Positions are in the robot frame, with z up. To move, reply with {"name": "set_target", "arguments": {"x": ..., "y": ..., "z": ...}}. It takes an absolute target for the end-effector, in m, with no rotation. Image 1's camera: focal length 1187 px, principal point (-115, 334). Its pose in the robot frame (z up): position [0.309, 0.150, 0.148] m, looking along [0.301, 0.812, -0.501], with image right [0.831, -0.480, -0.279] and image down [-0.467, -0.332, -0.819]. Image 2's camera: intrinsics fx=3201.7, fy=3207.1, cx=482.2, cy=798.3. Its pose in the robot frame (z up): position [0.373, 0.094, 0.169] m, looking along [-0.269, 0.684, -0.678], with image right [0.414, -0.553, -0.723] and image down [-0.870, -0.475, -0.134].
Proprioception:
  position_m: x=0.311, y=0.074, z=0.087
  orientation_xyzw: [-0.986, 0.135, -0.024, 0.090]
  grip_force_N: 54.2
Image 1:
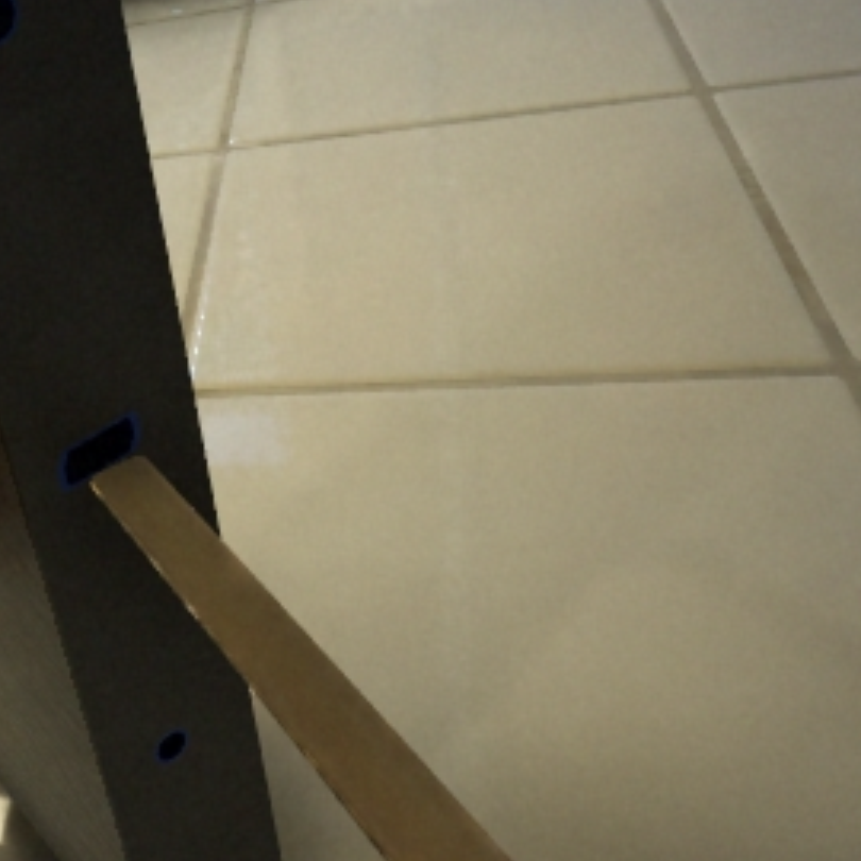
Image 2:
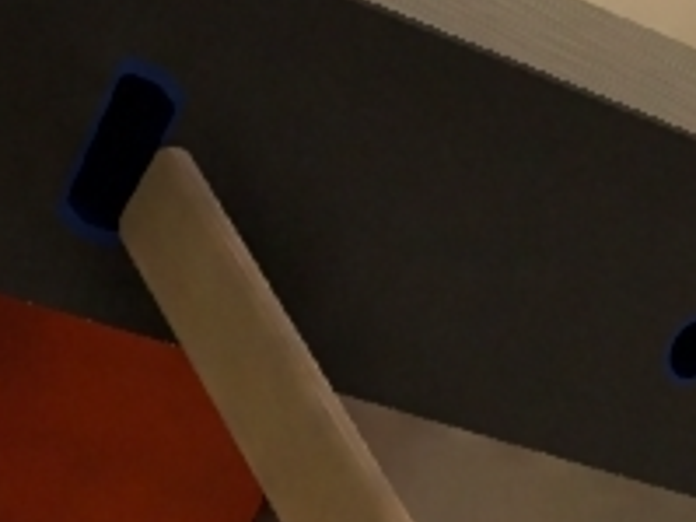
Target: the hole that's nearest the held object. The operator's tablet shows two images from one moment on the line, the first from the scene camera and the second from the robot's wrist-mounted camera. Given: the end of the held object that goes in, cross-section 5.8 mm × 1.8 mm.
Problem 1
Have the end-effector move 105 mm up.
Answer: {"name": "set_target", "arguments": {"x": 0.311, "y": 0.074, "z": 0.192}}

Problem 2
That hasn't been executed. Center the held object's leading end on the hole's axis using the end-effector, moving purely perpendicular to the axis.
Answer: {"name": "set_target", "arguments": {"x": 0.311, "y": 0.074, "z": 0.087}}
